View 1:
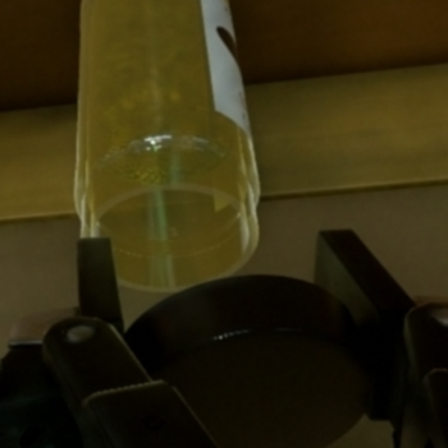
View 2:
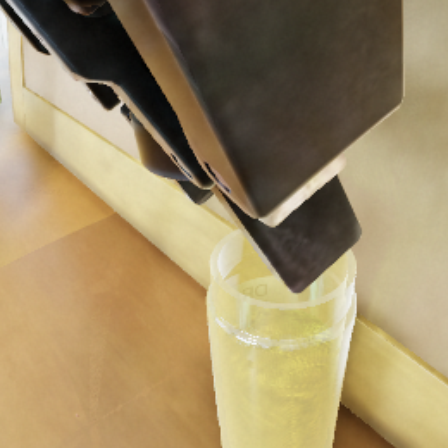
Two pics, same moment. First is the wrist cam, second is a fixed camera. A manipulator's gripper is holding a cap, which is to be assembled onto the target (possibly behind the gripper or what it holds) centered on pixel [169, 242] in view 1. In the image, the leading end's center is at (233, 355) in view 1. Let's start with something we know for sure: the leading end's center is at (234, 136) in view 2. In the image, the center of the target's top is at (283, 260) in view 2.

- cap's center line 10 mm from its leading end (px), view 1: (245, 401)
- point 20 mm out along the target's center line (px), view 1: (174, 319)
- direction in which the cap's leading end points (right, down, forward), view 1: [-0.06, -0.68, 0.73]
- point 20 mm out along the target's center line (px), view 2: (286, 193)
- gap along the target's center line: 33.4 mm
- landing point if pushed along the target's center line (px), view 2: (236, 252)
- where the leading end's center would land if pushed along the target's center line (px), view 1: (217, 215)
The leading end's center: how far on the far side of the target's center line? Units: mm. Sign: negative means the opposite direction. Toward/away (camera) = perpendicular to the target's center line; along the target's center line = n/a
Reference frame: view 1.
-7.5
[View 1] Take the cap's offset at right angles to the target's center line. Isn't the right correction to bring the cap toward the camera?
No
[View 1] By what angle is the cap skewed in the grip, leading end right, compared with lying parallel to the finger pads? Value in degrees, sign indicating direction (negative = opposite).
-2
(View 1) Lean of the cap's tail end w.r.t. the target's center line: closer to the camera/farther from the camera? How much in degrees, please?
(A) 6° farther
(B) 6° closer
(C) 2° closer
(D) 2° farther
B
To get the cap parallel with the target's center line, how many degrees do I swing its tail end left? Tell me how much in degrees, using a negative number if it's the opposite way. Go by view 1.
6
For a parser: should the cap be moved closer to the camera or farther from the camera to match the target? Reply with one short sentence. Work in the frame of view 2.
It should be moved closer to the camera.
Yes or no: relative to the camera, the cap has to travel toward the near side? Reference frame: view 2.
Yes
